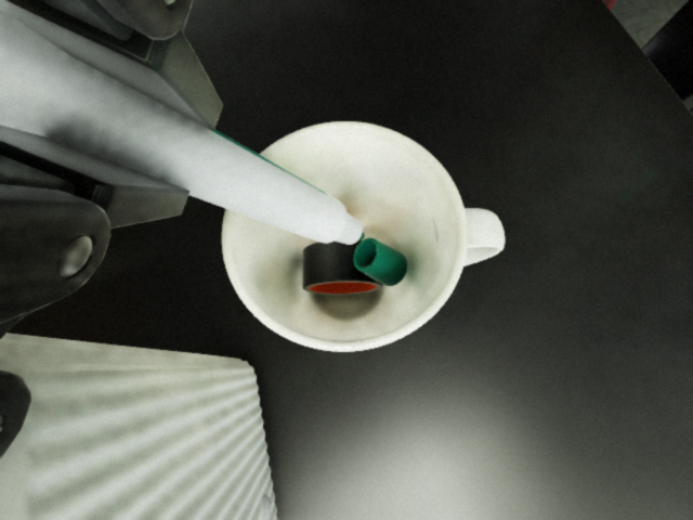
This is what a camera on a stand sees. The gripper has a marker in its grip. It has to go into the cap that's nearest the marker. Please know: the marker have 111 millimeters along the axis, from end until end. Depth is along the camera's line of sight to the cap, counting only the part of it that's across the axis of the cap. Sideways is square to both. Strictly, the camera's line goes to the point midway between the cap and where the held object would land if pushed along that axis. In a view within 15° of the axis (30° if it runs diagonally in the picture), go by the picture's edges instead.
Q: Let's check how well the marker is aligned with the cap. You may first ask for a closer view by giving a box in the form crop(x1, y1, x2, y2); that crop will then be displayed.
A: crop(270, 150, 440, 320)
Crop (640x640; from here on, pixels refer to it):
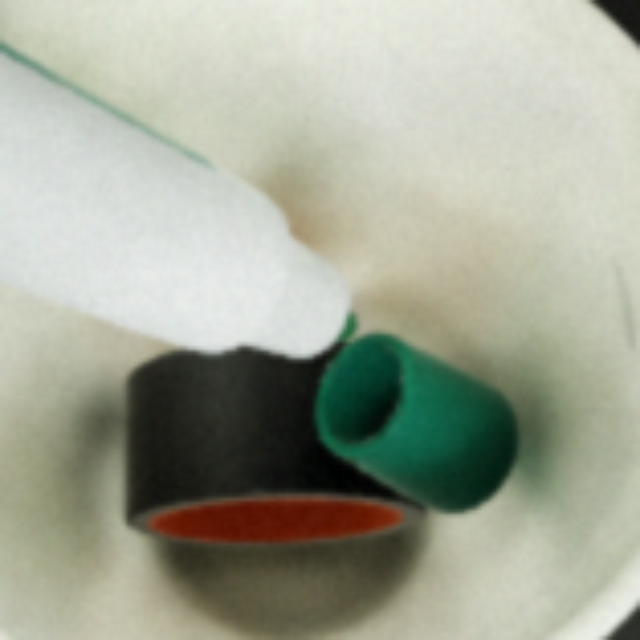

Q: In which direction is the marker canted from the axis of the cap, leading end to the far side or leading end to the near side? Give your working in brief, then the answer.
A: Leading end at (347,327)
30 mm back along its center line: (166,243)
If it were straight, that would be at (155,204)
The difference has a component of 25.0 px to the near side
At about 5.25 px/mm, that's 25.0 / 5.25 = 4.8 mm
Its back end leans asin(4.8 / 30) = 9° that way, so its leading end points to the far side
Answer: Far side

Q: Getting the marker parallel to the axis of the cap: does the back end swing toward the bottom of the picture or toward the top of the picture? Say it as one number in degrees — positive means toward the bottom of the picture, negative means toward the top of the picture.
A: -5
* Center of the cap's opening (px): (360,392)
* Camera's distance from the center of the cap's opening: 13.7 cm
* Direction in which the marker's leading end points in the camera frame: [0.62, 0.21, 0.76]
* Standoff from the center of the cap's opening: 9.8 mm
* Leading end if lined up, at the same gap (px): (309,362)
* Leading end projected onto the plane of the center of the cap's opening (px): (398,360)
